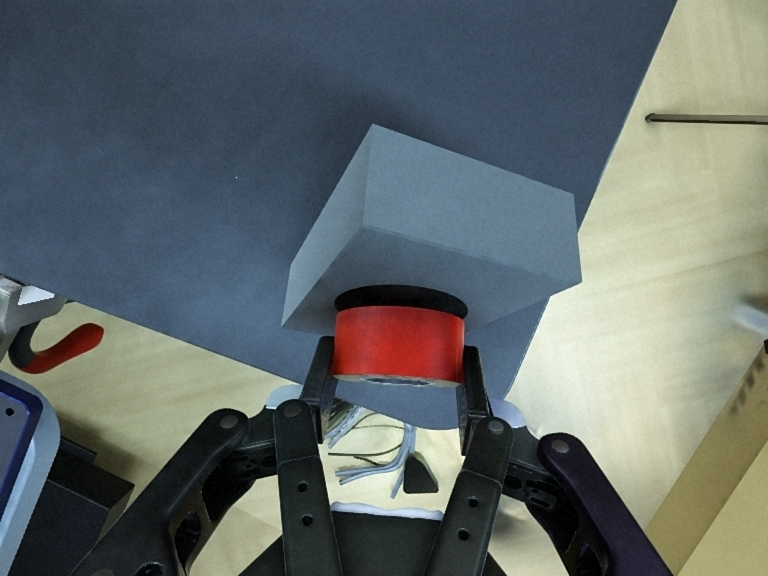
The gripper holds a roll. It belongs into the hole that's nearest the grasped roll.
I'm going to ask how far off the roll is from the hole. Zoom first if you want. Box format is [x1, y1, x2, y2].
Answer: [260, 210, 510, 460]
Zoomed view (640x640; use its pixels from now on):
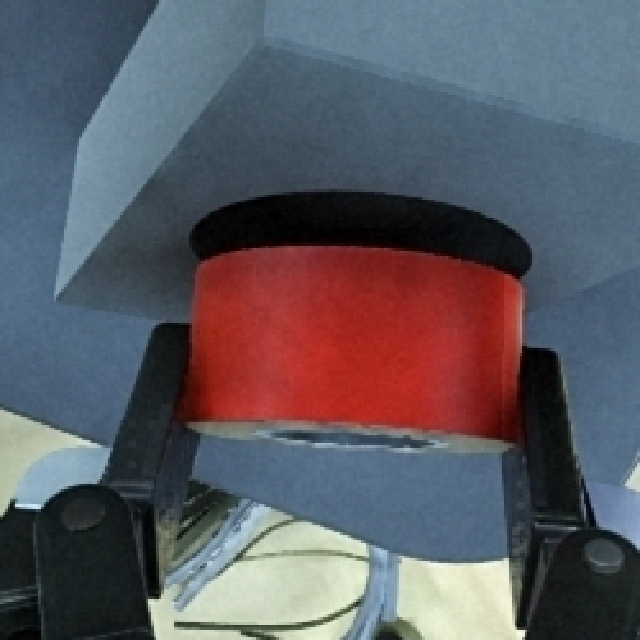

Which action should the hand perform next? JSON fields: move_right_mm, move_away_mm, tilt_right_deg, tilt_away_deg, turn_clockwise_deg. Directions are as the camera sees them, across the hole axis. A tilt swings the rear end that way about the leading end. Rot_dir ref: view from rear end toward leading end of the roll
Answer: {"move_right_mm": 0.0, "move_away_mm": -5.2, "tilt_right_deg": 0, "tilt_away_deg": -6, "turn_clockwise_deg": 0}

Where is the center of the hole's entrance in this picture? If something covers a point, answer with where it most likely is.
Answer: [359, 256]

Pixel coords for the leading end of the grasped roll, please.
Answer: [358, 282]

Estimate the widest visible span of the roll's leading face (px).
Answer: 327 px

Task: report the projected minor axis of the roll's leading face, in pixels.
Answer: 66 px

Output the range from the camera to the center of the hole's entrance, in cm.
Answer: 18.0 cm

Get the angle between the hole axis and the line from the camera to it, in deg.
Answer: 71°

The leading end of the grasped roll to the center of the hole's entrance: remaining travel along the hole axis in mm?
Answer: 2.7 mm

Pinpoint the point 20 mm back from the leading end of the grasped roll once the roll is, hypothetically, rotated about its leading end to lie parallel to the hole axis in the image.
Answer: [351, 407]

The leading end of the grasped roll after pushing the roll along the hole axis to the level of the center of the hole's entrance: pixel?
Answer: [359, 266]
